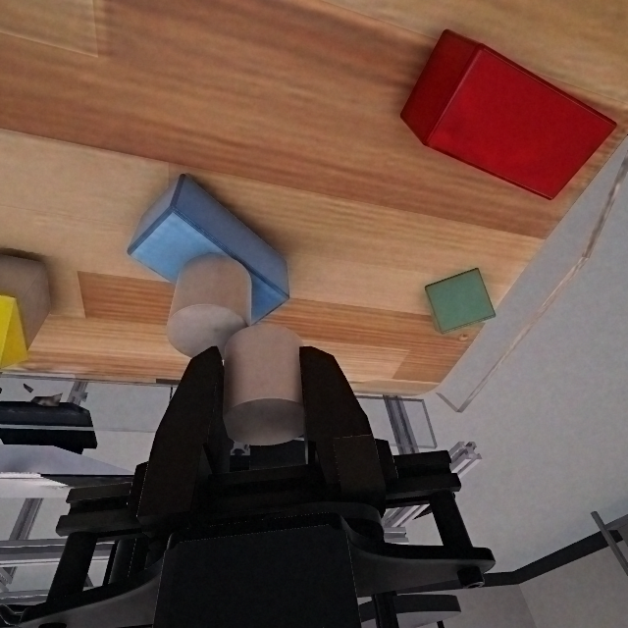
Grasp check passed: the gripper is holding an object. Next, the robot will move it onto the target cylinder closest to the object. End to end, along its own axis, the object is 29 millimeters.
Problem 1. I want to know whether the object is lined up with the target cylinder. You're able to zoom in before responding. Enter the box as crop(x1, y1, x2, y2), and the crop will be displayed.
crop(130, 240, 420, 530)
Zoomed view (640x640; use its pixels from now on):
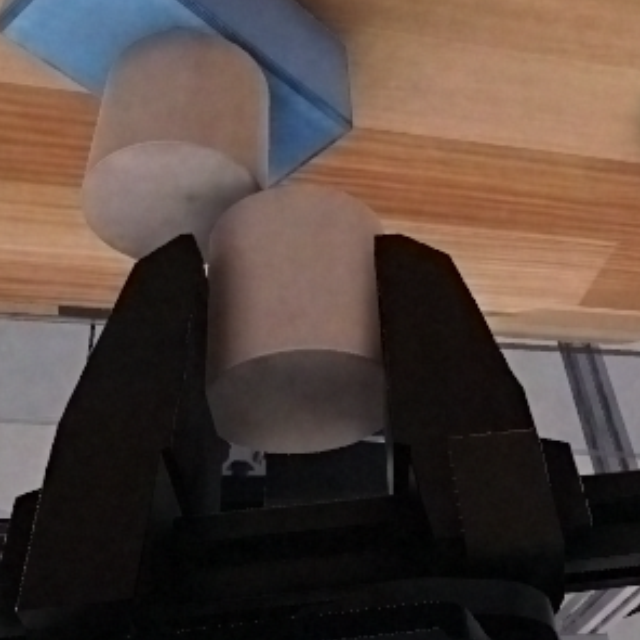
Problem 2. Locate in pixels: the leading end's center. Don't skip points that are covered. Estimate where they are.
(298, 243)
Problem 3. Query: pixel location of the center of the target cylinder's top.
(175, 210)
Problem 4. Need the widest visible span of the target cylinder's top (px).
188 px
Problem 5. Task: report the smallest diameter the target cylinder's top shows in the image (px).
125 px
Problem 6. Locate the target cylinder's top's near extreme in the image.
(173, 142)
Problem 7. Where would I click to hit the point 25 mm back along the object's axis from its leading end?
(302, 379)
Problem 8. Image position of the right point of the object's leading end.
(383, 245)
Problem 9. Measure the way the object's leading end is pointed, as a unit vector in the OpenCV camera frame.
[-0.11, -0.70, 0.70]
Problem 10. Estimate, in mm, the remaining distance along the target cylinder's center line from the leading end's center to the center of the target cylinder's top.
2.4 mm
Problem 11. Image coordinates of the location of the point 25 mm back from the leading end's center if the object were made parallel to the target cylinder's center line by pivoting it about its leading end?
(301, 377)
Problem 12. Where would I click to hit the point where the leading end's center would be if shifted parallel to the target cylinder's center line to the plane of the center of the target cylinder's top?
(298, 232)
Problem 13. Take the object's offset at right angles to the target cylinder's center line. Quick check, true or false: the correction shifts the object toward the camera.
True
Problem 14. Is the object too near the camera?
No
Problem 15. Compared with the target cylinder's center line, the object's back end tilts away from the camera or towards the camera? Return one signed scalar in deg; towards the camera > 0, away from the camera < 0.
-1
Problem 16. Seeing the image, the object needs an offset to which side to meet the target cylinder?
The left
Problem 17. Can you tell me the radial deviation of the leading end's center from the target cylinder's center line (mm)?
20.0 mm
